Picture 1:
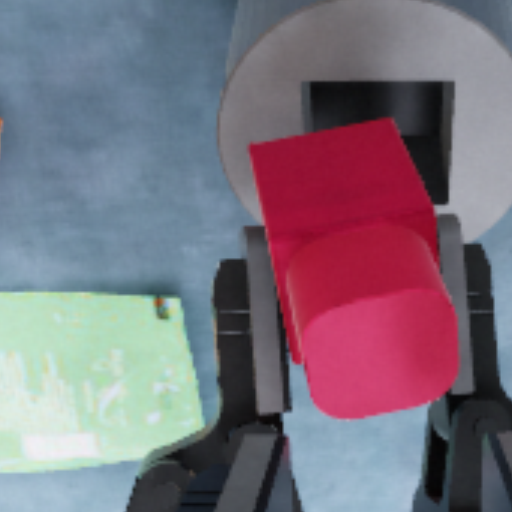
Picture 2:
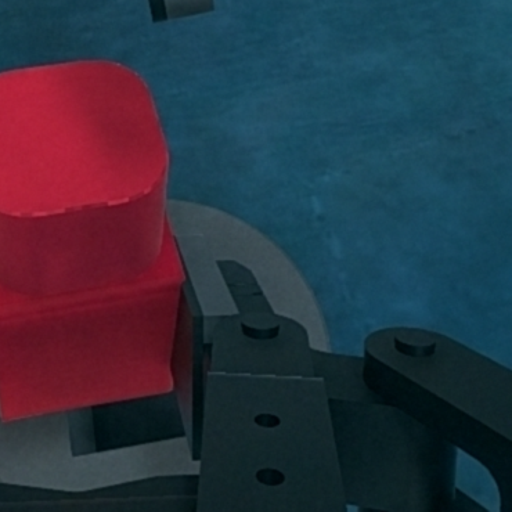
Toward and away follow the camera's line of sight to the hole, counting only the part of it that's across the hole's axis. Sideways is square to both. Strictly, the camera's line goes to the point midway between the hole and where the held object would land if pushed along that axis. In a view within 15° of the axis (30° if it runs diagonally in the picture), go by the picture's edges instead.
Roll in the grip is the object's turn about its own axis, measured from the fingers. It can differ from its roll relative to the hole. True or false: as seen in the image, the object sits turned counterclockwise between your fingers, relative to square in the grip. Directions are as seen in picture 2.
True
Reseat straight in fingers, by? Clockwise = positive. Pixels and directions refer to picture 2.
+8.7°
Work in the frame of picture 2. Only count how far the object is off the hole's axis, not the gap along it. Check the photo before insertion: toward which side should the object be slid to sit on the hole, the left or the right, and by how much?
The right, 10 mm
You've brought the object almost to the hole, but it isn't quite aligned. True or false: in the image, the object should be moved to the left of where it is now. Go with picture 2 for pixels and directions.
False
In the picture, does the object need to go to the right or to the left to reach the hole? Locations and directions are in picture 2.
It needs to go to the right.
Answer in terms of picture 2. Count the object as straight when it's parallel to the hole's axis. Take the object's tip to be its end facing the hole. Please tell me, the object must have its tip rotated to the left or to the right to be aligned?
To the right.
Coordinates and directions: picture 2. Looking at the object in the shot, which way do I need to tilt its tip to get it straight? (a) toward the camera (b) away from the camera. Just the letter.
b
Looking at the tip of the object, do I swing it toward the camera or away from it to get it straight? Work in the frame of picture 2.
Away
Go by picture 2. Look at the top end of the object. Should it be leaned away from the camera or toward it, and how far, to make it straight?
Toward the camera, 2.1 degrees
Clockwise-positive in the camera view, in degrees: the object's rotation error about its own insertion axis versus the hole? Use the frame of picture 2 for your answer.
-4.5°
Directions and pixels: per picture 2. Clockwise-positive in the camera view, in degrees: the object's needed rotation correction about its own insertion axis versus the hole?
4.5°
